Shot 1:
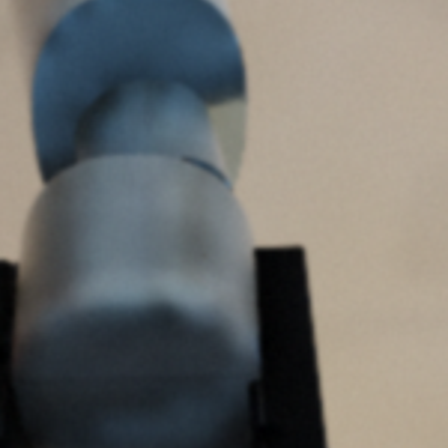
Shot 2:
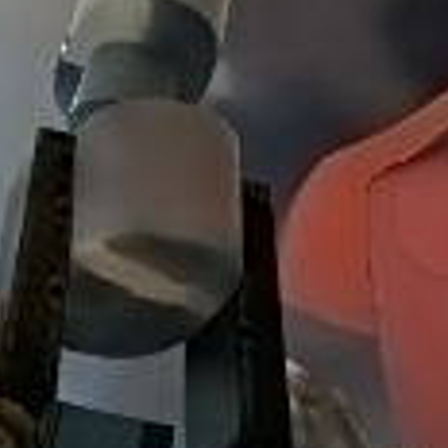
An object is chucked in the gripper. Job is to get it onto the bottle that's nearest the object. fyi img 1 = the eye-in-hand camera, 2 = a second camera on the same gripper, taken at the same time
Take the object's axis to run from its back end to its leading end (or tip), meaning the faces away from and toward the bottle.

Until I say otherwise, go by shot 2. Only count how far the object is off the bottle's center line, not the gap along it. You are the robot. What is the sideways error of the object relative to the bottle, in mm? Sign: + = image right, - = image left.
+5.2 mm
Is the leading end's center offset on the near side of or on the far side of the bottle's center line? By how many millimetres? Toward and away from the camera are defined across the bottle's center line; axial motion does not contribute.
3.5 mm to the near side
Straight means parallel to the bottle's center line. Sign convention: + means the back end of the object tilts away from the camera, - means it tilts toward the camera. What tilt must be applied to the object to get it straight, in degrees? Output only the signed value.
-4.8
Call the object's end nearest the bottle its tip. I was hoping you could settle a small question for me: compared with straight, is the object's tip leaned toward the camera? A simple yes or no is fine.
Yes
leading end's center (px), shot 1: [142, 296]
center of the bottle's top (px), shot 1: [162, 211]
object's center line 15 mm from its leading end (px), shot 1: [141, 396]
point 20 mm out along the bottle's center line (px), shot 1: [196, 339]
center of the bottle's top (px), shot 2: [115, 133]
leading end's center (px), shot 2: [136, 174]
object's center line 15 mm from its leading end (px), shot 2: [130, 266]
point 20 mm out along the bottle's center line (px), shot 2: [86, 236]
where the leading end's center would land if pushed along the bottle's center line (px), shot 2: [147, 130]
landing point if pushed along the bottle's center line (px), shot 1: [128, 241]
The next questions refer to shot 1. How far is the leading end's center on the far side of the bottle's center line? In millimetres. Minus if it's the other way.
3.8
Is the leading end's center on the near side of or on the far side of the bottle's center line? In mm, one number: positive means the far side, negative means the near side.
3.8
